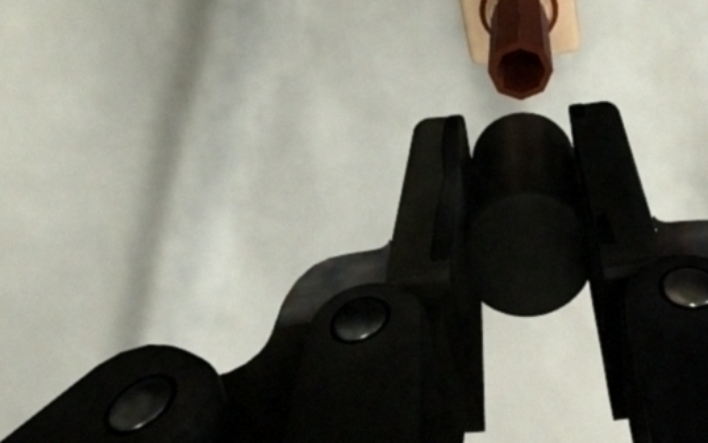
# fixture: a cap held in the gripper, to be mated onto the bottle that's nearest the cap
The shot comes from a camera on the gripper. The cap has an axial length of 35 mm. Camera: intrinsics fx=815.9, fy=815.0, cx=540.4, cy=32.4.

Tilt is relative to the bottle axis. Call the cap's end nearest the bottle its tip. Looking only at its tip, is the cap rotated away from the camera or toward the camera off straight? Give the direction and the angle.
Away from the camera, 13°

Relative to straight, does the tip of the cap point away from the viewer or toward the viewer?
away

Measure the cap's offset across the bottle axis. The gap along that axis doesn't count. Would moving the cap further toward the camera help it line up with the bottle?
Yes

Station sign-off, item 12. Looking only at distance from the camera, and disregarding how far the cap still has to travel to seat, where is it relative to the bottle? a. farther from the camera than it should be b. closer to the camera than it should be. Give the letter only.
a
